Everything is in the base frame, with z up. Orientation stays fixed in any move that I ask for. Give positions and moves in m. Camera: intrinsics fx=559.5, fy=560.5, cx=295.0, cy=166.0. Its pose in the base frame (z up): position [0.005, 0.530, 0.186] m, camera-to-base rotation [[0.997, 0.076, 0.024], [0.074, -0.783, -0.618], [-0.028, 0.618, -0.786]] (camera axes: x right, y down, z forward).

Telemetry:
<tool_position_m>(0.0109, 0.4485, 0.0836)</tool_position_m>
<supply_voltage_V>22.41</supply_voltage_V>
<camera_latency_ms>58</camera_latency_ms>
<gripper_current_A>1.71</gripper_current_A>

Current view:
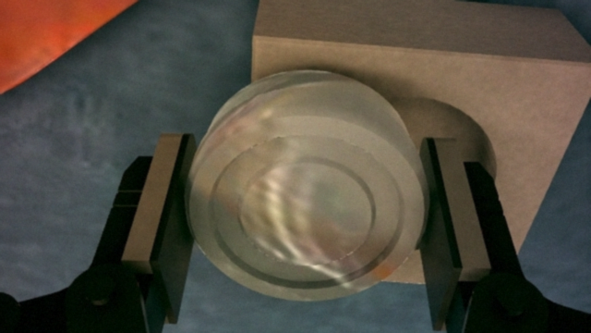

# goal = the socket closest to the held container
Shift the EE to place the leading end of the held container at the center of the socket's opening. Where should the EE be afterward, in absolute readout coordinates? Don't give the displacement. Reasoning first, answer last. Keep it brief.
Now at (0.0109, 0.4485, 0.0836)
Move by (0.0230, -0.0084, -0.0048)
x: 0.0109 + 0.0230 = 0.0339
y: 0.4485 - 0.0084 = 0.4401
z: 0.0836 - 0.0048 = 0.0788
=> (0.0339, 0.4401, 0.0788)
